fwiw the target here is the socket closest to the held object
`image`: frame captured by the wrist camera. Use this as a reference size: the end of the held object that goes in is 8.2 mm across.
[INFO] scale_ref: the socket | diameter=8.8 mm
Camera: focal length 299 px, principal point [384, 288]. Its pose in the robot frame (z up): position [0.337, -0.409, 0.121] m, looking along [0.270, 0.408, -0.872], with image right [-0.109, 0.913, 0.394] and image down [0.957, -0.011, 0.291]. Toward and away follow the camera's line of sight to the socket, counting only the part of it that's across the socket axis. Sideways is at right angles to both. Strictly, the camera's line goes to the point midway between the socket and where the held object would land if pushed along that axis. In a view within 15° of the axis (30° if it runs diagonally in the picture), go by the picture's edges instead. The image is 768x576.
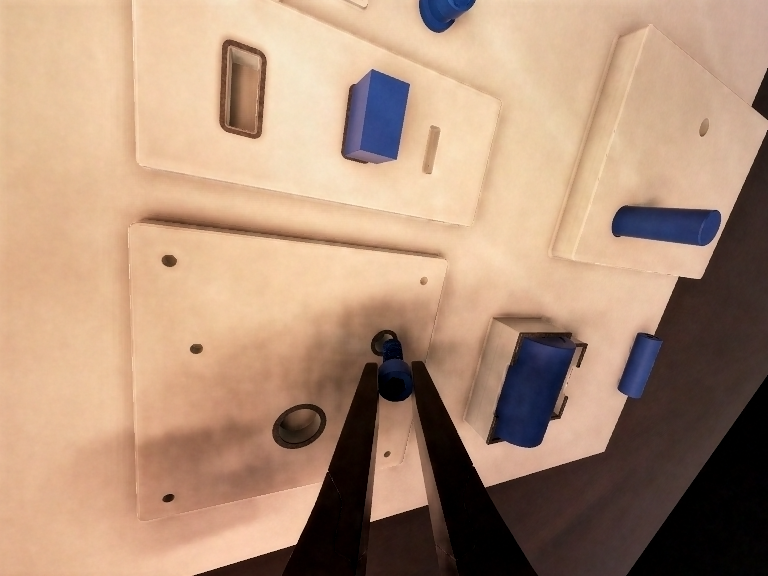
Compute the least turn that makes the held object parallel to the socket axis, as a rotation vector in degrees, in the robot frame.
[-22, -2, 0]

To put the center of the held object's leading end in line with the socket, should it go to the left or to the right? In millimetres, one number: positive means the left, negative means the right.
1.4
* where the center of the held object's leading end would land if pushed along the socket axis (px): [390, 344]
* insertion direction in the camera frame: [-0.39, -0.29, 0.87]

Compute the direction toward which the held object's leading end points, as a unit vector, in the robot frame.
[-0.04, 0.37, -0.93]

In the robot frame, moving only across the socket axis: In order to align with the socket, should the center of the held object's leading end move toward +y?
no
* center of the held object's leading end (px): [392, 346]
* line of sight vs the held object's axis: 29 degrees

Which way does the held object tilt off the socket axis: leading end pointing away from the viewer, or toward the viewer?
away

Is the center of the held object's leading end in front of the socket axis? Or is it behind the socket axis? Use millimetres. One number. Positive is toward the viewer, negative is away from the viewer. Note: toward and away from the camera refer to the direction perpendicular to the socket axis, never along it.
-2.6

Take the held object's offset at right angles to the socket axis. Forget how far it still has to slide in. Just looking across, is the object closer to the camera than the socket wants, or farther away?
farther away
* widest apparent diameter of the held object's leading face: 19 px
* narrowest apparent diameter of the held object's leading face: 17 px
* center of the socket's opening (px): [384, 343]
